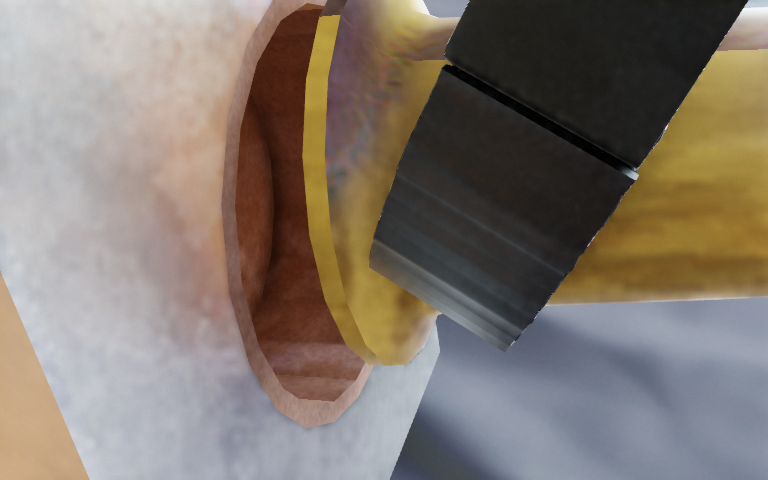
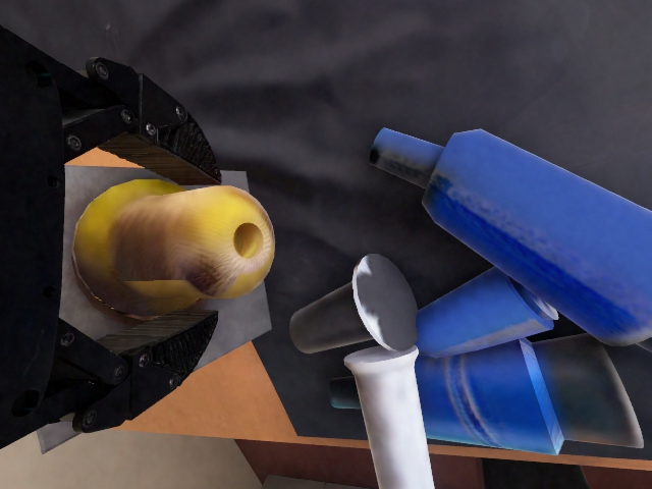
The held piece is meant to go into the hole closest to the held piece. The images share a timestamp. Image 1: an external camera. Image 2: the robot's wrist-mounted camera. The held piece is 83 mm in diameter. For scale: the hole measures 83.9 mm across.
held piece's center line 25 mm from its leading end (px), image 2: (178, 245)
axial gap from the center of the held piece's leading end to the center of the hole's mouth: 11.3 mm
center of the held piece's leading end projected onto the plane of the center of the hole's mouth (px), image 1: (337, 169)
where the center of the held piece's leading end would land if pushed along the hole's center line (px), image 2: (151, 248)
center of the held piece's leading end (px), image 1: (386, 168)
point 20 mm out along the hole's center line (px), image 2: (177, 254)
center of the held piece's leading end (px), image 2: (159, 247)
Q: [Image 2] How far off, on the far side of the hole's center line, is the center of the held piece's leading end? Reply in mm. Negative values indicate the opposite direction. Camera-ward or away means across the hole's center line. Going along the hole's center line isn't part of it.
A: -6.8
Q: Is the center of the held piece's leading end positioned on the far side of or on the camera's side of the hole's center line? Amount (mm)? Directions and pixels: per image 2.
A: 6.8 mm to the camera's side
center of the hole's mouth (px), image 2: (162, 255)
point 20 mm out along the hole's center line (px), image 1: (422, 206)
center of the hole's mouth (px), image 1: (333, 206)
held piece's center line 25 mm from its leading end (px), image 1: (502, 163)
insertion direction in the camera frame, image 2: [-0.80, 0.04, 0.60]
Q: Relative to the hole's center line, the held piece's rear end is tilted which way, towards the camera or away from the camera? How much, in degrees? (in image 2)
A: 1° towards
